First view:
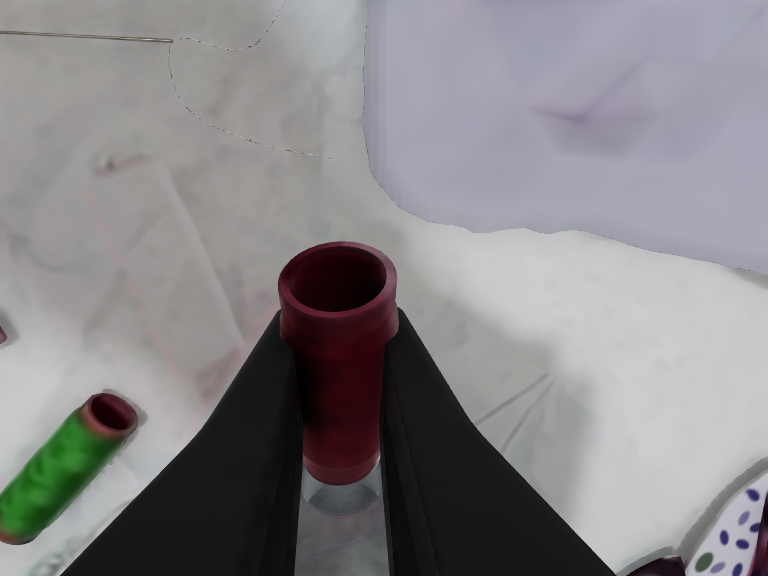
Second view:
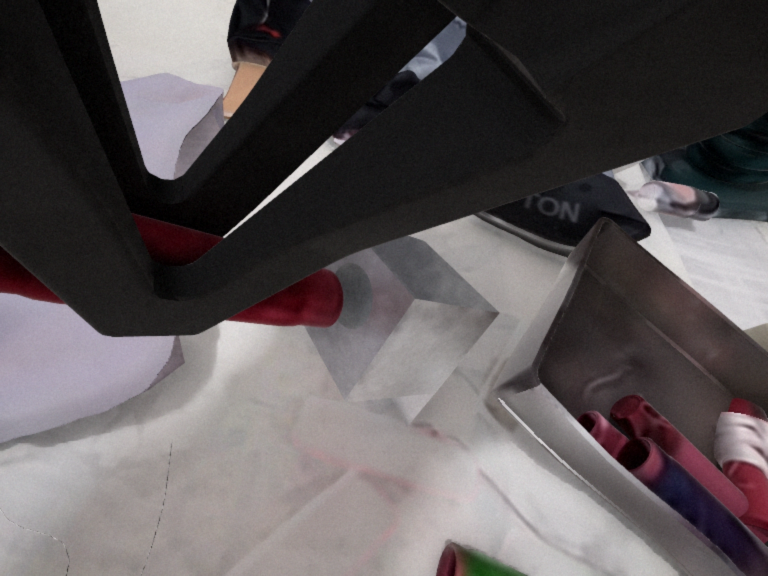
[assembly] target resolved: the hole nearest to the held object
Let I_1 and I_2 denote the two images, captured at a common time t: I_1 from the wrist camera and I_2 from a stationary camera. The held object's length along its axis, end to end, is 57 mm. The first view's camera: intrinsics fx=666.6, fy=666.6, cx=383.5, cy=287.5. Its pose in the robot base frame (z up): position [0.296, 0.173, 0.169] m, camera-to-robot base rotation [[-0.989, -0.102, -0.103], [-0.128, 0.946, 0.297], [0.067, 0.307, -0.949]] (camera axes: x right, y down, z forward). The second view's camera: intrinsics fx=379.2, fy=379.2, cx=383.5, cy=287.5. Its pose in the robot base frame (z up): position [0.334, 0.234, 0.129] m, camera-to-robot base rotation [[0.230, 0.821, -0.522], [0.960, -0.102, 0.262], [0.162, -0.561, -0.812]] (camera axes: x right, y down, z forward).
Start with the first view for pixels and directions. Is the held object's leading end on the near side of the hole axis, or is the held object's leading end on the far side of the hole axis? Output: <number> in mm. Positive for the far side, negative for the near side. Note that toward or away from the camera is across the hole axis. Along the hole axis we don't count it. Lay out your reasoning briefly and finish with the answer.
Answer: The first view: leading end at (342, 454), hole at (343, 478)
The second view: leading end at (324, 297), hole at (350, 295)
Let g be the gap along the axis, d the offset away from the first view's camera, and s the offset to the right in the first view
s ≈ -0.1 mm
In the first view it looks 4.5 mm out along the axis: 0.42 g + 0.91 d = 4.5
In the second view it looks 5.8 mm out along the axis: 0.77 g + 0.49 d + 0.4 s = 5.8
Solving: g = 6.3 mm, d = 2.0 mm
So: 2.0
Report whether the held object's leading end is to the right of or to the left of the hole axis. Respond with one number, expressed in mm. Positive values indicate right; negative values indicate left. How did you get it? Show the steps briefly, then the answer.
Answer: Leading end at (342, 454), hole at (343, 478)
Gap along the axis ≈ 6.2 mm
Pushed straight in, it lands at (342, 468)
Its miss has a component of 0.6 px left
Scale that way ≈ 4.98 px/mm
Offset = 0.6 / 4.98 = 0.1 mm
So: -0.1
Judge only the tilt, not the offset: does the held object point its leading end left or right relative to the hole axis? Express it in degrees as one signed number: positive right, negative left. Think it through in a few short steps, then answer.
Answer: Leading end at (342, 454)
50 mm back along its center line: (338, 310)
If it were straight, that would be at (343, 288)
The difference has a component of 4.4 px left
At about 7.34 px/mm, that's 4.4 / 7.34 = 0.6 mm
Its rear end leans asin(0.6 / 50) = 1° that way, so its leading end points right
So: 1
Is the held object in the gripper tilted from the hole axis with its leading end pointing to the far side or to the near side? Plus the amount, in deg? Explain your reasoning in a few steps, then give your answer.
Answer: If it were straight, the held object would be seen about 27° from end-on
It's seen about 22° from end-on
Its rear end leans 27 - 22 = 5° to the near side, so its leading end points to the far side
So: Far side, 5 degrees
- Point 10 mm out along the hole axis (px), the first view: (343, 455)
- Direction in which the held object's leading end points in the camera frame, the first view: [-0.04, 0.59, 0.81]
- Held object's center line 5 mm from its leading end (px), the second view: (306, 294)
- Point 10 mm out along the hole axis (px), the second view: (315, 290)
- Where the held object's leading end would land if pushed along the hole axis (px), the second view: (345, 300)
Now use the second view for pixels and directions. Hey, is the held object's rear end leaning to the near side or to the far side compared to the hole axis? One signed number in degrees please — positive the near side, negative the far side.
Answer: 4
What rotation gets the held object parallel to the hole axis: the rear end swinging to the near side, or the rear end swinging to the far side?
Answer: Far side
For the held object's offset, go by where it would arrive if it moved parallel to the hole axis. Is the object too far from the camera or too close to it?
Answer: Too far from the camera, by 1.5 mm.
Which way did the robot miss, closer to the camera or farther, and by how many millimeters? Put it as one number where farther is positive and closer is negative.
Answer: +1.5 mm
